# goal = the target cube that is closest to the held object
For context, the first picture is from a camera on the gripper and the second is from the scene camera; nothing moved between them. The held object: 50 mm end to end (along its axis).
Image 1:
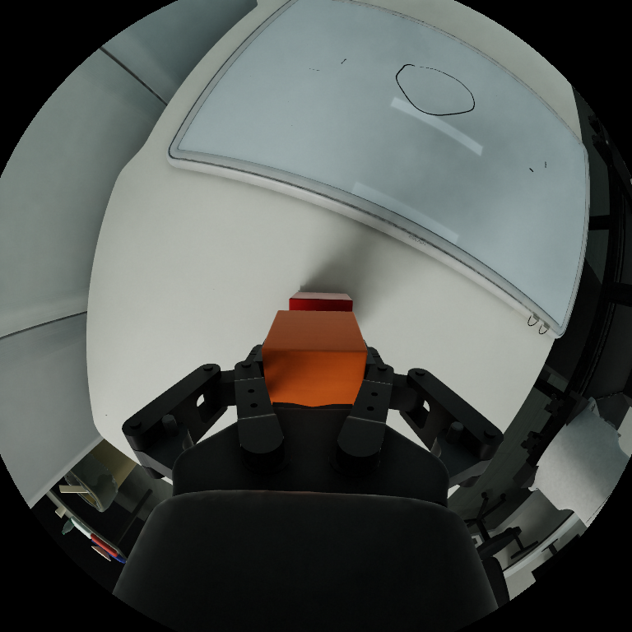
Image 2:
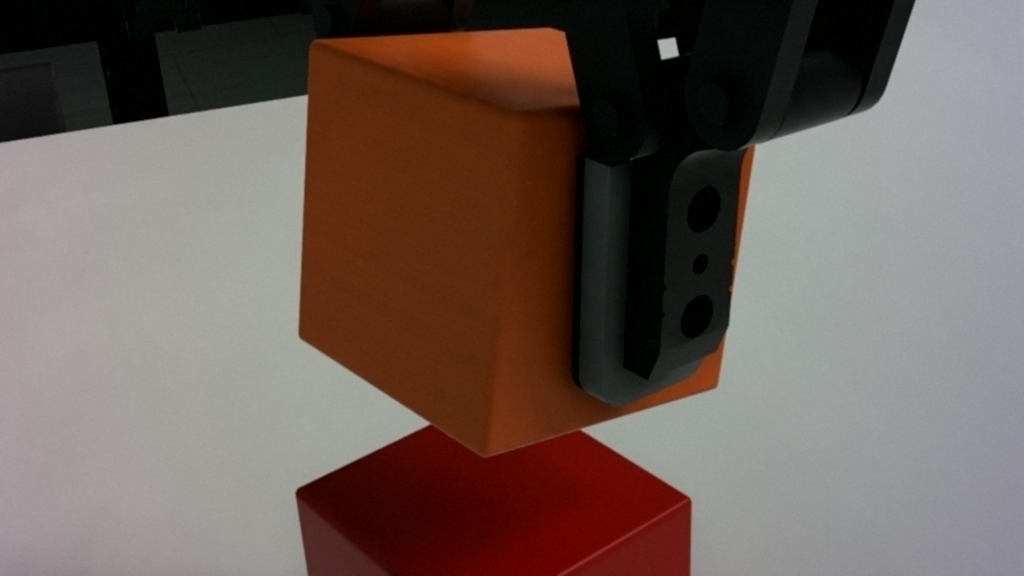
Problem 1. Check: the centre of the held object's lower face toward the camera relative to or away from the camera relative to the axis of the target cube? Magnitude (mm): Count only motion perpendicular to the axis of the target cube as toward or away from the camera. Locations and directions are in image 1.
Away, 3 mm

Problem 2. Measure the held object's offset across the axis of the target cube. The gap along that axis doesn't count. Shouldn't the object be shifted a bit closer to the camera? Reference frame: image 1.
Yes

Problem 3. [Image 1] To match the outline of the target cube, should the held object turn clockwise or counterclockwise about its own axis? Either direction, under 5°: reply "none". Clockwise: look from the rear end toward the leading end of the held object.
none

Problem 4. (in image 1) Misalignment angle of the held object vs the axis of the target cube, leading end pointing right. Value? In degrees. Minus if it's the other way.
-2

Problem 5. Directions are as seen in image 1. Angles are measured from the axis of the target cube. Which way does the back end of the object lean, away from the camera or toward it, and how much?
Away from the camera, 11 degrees.

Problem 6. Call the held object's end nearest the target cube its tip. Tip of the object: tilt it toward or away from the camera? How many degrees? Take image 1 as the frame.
Away, 11°

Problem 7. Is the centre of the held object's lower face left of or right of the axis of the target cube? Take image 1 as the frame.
Left

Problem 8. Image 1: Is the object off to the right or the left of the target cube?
It's off to the left.
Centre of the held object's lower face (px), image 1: [315, 343]
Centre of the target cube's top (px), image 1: [319, 330]
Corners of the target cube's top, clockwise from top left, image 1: [288, 298], [353, 300], [349, 360], [288, 358]
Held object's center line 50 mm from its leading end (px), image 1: [313, 391]
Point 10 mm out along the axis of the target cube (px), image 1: [319, 333]
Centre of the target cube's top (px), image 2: [490, 492]
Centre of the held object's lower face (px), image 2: [506, 365]
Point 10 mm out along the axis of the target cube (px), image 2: [487, 444]
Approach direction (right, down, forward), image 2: [0.05, 0.88, 0.48]
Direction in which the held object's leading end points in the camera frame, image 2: [-0.09, 0.94, 0.34]
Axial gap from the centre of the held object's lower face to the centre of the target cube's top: 26 mm
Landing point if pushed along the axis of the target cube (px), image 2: [513, 492]
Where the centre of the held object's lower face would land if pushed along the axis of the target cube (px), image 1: [316, 333]

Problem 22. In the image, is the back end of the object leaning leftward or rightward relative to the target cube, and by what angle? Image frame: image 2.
Rightward, 8°

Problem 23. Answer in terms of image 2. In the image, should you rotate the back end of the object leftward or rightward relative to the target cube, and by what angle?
Leftward, 8°

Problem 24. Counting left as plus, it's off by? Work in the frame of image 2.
-4 mm

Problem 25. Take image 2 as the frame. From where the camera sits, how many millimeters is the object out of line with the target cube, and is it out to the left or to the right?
4 mm, to the right
